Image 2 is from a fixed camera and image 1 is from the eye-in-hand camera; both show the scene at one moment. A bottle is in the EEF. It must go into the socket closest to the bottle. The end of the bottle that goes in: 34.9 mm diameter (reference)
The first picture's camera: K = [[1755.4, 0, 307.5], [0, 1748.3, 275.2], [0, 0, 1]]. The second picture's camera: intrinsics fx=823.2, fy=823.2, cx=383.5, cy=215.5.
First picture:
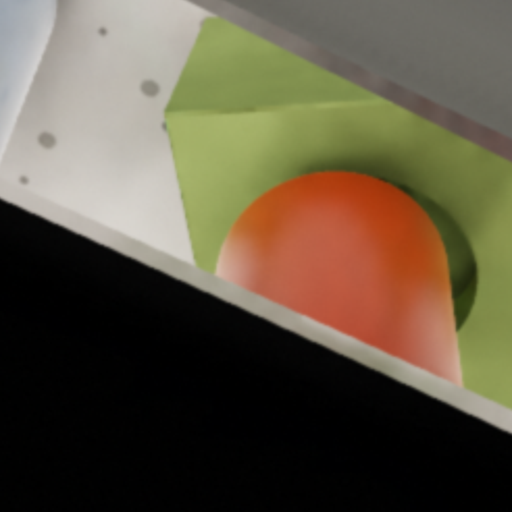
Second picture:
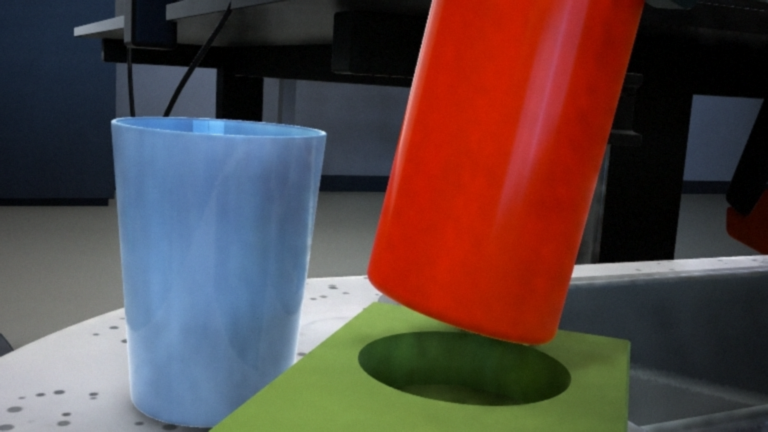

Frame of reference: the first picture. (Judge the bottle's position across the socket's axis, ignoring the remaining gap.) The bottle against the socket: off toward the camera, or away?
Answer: toward the camera
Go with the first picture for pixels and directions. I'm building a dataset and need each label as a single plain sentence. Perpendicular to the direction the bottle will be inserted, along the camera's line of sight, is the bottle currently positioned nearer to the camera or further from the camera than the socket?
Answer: It is positioned nearer to the camera.
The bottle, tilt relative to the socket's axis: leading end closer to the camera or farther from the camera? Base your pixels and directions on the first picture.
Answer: farther
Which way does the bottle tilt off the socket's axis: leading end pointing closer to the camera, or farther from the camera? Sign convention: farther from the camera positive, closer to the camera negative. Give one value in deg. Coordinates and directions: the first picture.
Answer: +12
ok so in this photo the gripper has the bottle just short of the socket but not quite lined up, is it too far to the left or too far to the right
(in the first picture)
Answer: too far to the left
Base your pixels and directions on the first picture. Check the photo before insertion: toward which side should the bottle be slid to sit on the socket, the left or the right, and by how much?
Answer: The right, 4 mm
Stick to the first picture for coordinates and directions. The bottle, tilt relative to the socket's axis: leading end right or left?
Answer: left
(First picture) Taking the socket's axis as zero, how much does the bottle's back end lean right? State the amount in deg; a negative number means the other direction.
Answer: +9
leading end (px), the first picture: (331, 274)
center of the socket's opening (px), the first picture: (360, 275)
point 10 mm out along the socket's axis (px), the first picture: (352, 311)
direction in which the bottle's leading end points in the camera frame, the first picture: [-0.04, -0.40, 0.91]
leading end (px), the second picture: (457, 310)
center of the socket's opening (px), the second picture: (463, 364)
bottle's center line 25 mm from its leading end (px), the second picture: (502, 174)
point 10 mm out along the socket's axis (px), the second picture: (468, 307)
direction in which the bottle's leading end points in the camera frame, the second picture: [-0.30, 0.95, 0.08]
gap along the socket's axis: 8 mm
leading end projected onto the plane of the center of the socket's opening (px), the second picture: (453, 352)
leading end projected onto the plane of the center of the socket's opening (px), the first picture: (338, 247)
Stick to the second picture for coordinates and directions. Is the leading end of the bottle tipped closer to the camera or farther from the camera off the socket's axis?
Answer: closer
